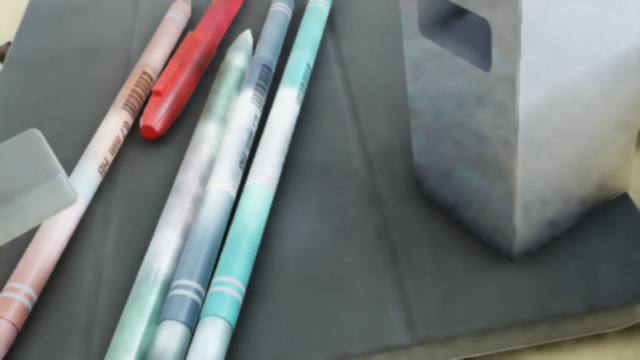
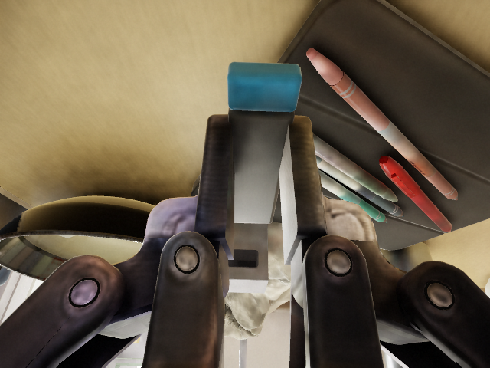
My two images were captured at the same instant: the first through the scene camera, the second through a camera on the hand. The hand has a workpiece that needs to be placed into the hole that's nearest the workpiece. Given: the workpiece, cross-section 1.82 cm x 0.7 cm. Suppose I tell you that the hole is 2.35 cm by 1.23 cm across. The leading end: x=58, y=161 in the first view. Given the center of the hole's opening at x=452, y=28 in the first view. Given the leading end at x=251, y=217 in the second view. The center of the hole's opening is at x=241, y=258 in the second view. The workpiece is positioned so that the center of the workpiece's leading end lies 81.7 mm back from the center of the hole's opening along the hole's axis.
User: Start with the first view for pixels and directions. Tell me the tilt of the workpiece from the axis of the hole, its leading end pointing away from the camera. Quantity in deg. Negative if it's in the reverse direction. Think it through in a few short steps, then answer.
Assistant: If it were straight, the workpiece would be seen about 87° from end-on
It's seen about 90° from end-on
Its rear end leans 90 - 87 = 3° away from the camera, so its leading end points toward the camera
=> -3
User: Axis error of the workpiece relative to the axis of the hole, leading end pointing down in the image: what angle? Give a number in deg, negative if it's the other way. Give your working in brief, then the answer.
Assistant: Leading end at x=58, y=161
10 mm back along its center line: x=2, y=191
If it were straight, that would be at x=0, y=188
The difference has a component of 3.7 px down in the image
At about 6.17 px/mm, that's 3.7 / 6.17 = 0.6 mm
Its rear end leans asin(0.6 / 10) = 3° that way, so its leading end points up in the image
=> -3
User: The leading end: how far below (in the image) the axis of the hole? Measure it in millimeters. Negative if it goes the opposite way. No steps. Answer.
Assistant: -9.1
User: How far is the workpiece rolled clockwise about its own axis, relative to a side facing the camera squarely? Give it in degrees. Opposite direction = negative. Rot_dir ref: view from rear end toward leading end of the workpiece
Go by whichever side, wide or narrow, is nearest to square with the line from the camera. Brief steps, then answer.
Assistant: Across its leading end, its midline runs from x=49, y=146 to x=67, y=176
Square to the camera, that would run from x=47, y=143 to x=69, y=179
So it's rolled about 33° clockwise
=> 33
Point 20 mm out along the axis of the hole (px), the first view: x=374, y=66
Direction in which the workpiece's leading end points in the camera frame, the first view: [0.82, -0.50, 0.27]
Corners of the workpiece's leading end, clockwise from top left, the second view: x=231, y=210, x=271, y=211, x=272, y=225, x=230, y=224
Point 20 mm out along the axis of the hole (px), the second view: x=241, y=248
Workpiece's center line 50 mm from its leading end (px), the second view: x=259, y=133
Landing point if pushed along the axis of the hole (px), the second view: x=247, y=270
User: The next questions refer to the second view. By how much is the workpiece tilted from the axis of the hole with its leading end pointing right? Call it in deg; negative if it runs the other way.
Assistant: -1
